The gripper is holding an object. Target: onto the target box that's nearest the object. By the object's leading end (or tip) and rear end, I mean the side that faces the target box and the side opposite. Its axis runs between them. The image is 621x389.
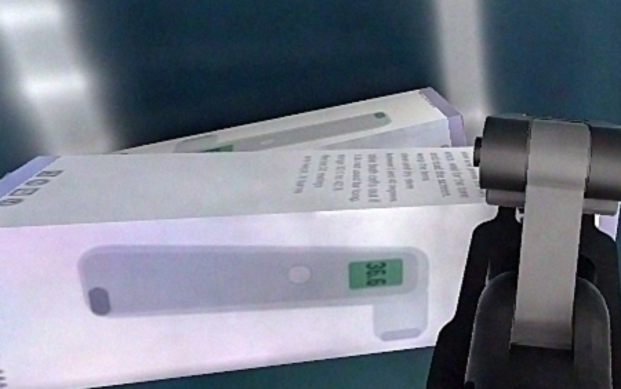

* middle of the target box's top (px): (262,218)
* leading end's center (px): (339,211)
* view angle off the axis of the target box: 27°
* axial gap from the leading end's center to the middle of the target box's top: 28 mm
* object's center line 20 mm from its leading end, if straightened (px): (348,239)
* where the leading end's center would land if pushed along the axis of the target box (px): (329,180)
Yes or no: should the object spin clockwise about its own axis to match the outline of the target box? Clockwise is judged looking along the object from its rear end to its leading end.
no
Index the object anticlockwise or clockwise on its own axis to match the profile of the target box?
anticlockwise
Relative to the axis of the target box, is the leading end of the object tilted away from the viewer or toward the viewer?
away
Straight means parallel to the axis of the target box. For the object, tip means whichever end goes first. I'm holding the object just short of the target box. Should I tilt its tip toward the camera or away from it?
Toward the camera.
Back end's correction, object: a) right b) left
a
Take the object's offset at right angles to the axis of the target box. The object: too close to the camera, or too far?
Too close
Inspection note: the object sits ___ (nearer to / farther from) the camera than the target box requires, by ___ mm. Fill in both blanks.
Nearer to, 11 mm
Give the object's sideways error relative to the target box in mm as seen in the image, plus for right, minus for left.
+26 mm
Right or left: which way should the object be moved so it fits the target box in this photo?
left
